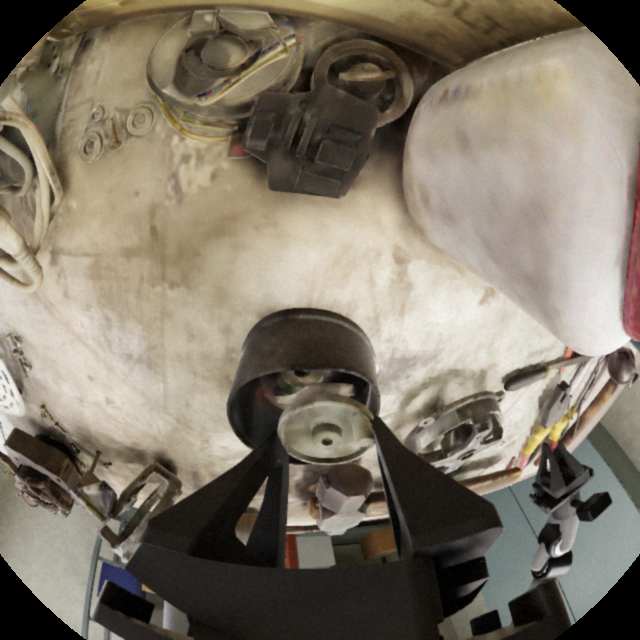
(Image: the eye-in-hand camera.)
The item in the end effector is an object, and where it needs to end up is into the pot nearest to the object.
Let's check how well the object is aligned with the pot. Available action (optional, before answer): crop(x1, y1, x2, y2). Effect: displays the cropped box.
crop(220, 210, 560, 550)
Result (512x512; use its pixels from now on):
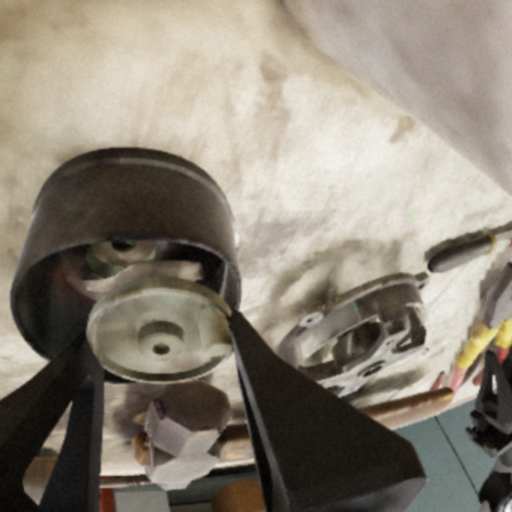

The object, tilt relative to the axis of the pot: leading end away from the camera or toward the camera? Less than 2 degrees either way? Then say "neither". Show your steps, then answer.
If it were straight, the object would be seen about 53° from end-on
It's seen about 48° from end-on
Its back end leans 53 - 48 = 5° toward the camera, so its leading end points away from the camera
So: Away

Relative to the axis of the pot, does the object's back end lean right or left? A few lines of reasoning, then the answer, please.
Leading end at (160, 329)
10 mm back along its center line: (160, 355)
If it were straight, that would be at (166, 356)
The difference has a component of 6.0 px left
At about 3.54 px/mm, that's 6.0 / 3.54 = 1.7 mm
Its back end leans asin(1.7 / 10) = 10° that way, so its leading end points right
So: Left
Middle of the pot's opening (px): (126, 324)
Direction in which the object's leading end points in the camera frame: [0.04, -0.43, 0.90]
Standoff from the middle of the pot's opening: 3.9 mm
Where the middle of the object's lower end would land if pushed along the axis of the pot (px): (158, 319)
